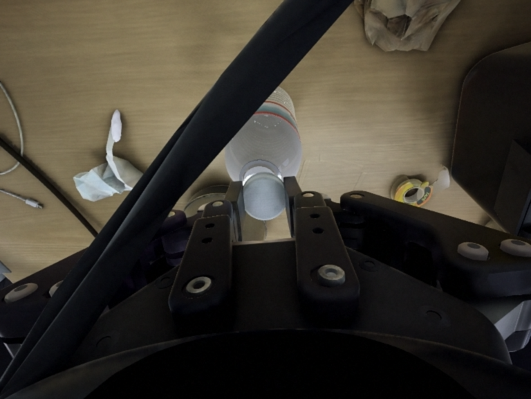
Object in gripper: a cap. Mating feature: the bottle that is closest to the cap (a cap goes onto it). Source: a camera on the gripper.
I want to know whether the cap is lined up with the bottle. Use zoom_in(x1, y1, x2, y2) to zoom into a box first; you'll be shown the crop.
zoom_in(220, 140, 320, 240)
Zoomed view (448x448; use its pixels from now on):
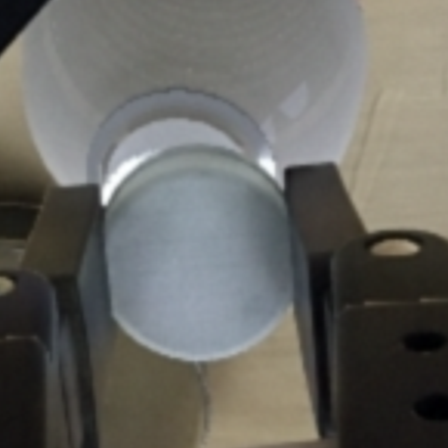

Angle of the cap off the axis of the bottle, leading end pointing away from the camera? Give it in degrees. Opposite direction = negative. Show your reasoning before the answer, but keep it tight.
If it were straight, the cap would be seen about 33° from end-on
It's seen about 18° from end-on
Its rear end leans 33 - 18 = 15° closer to the camera, so its leading end points farther from the camera
=> 15

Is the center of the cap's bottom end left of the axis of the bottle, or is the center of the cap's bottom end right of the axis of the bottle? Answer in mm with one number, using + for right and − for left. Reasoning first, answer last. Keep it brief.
Leading end at (198, 241), bottle at (175, 216)
Gap along the axis ≈ 5.3 mm
Pushed straight on, it lands at (199, 221)
Its miss has a component of 24.4 px right
Scale that way ≈ 6.89 px/mm
Offset = 24.4 / 6.89 = 3.5 mm
=> 3.5
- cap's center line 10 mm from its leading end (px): (198, 265)
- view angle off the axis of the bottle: 32°
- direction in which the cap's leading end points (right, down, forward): [-0.02, -0.34, 0.94]
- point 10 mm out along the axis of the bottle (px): (171, 255)
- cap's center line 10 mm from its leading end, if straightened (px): (194, 282)
